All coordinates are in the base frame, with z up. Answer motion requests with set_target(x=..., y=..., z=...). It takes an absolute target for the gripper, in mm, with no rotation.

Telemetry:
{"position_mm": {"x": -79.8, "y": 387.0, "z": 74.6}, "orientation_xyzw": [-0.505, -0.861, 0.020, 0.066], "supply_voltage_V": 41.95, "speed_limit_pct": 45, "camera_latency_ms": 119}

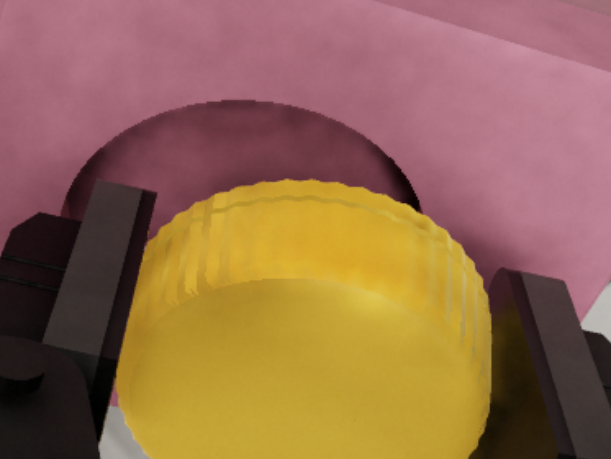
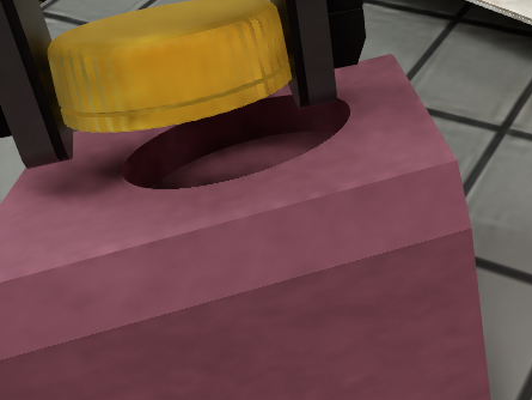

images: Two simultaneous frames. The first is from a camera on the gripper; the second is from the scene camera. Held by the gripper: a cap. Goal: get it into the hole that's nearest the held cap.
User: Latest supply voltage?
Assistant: 41.95 V

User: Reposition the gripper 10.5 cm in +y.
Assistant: set_target(x=-79.8, y=492.0, z=74.6)
